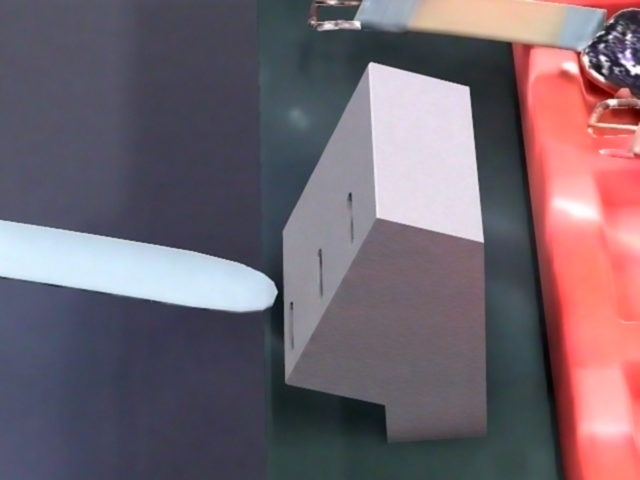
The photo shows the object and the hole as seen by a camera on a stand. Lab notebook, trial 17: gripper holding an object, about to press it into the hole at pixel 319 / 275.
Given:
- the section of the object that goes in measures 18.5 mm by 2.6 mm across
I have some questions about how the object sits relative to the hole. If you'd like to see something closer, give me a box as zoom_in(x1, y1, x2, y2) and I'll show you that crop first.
zoom_in(30, 90, 380, 440)
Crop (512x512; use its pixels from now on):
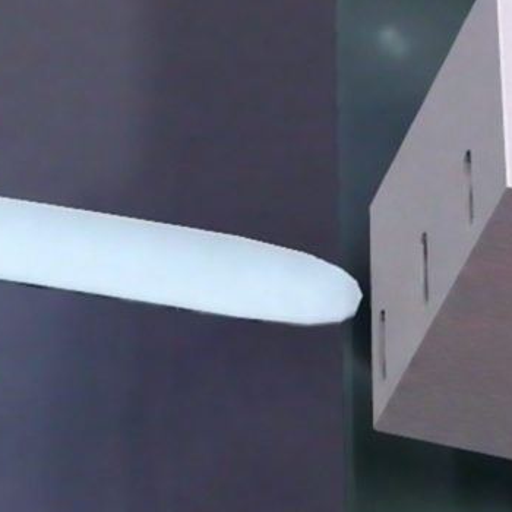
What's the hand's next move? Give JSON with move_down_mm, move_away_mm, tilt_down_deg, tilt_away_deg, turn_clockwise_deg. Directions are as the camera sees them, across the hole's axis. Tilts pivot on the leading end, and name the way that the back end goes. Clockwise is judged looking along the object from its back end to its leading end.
{"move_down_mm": -7.8, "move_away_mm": 7.3, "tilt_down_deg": -3, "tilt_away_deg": -3, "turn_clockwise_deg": 1}
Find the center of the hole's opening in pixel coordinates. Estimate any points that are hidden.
(423, 271)
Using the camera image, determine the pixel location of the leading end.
(360, 299)
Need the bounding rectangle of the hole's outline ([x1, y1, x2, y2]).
[419, 231, 428, 312]
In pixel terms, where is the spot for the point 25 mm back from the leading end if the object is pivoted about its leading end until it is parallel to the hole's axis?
(234, 271)
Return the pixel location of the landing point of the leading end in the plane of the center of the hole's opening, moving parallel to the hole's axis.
(425, 313)
